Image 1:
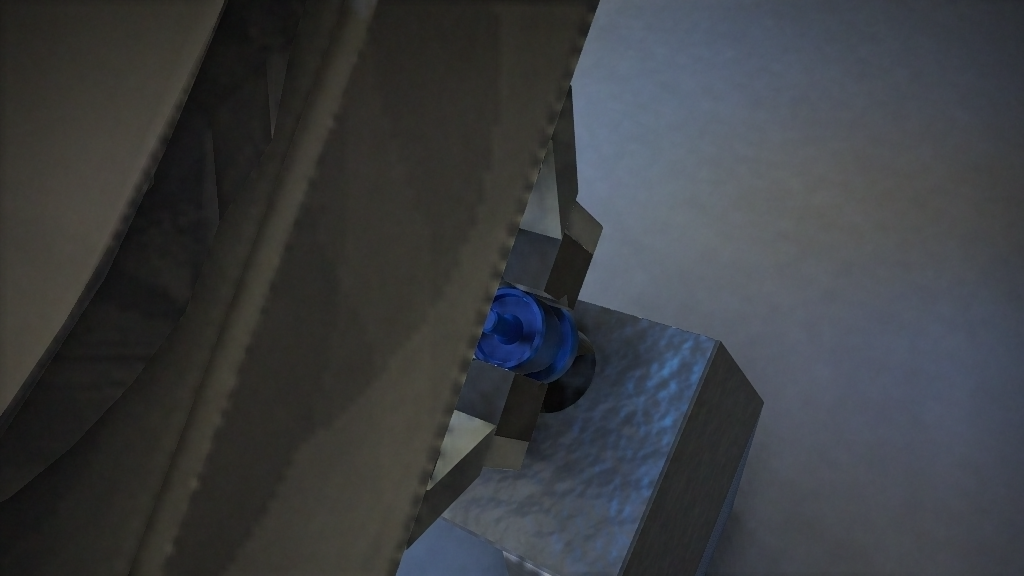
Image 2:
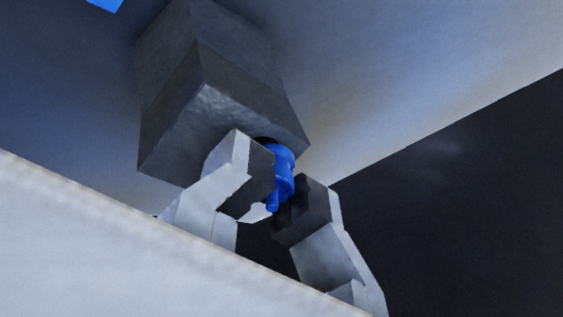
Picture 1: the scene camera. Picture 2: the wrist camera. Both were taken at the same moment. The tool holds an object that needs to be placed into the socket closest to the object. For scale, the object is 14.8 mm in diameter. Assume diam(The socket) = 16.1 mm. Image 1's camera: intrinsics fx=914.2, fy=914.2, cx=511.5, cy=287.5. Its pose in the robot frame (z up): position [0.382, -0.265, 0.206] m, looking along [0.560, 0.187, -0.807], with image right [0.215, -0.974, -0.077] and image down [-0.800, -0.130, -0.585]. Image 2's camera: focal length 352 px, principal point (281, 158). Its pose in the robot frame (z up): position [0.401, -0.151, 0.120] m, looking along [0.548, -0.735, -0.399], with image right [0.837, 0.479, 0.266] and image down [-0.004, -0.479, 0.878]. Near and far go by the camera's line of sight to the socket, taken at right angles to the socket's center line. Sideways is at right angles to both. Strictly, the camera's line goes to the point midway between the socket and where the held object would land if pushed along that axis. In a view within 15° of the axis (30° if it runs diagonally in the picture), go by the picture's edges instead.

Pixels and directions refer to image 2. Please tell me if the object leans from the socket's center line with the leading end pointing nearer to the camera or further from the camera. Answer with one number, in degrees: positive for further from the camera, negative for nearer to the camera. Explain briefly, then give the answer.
Leading end at (273, 159)
20 mm back along its center line: (272, 203)
If it were straight, that would be at (288, 201)
The difference has a component of 2.2 px nearer to the camera
At about 2.15 px/mm, that's 2.2 / 2.15 = 1.0 mm
Its tail end leans asin(1.0 / 20) = 3° that way, so its leading end points further from the camera
So: 3

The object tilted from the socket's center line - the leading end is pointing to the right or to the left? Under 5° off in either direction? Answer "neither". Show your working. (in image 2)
Leading end at (273, 159)
20 mm back along its center line: (272, 203)
If it were straight, that would be at (288, 201)
The difference has a component of 15.7 px to the left
At about 3.33 px/mm, that's 15.7 / 3.33 = 4.7 mm
Its tail end leans asin(4.7 / 20) = 14° that way, so its leading end points to the right
So: Right

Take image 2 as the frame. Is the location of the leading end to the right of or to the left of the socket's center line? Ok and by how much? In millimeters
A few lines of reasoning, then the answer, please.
Leading end at (273, 159), socket at (259, 154)
Gap along the axis ≈ 3.3 mm
Pushed straight in, it lands at (271, 153)
Its miss has a component of 11.1 px to the right
Scale that way ≈ 2.87 px/mm
Offset = 11.1 / 2.87 = 3.9 mm
So: Right, 3.9 mm
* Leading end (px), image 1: (539, 342)
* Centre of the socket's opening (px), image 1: (552, 368)
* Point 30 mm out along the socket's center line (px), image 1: (469, 297)
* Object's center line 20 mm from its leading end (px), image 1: (493, 321)
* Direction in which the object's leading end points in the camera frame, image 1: [0.38, 0.22, 0.90]
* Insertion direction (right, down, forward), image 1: [0.45, 0.42, 0.79]
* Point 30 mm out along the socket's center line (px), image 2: (280, 221)
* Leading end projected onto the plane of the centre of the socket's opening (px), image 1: (547, 349)

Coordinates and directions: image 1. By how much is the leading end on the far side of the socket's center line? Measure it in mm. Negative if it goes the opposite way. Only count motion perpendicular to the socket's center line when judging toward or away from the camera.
3.5

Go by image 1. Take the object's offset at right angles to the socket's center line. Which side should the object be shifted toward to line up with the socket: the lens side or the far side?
the lens side

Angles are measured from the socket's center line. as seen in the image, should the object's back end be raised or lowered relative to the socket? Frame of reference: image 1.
it should be raised.
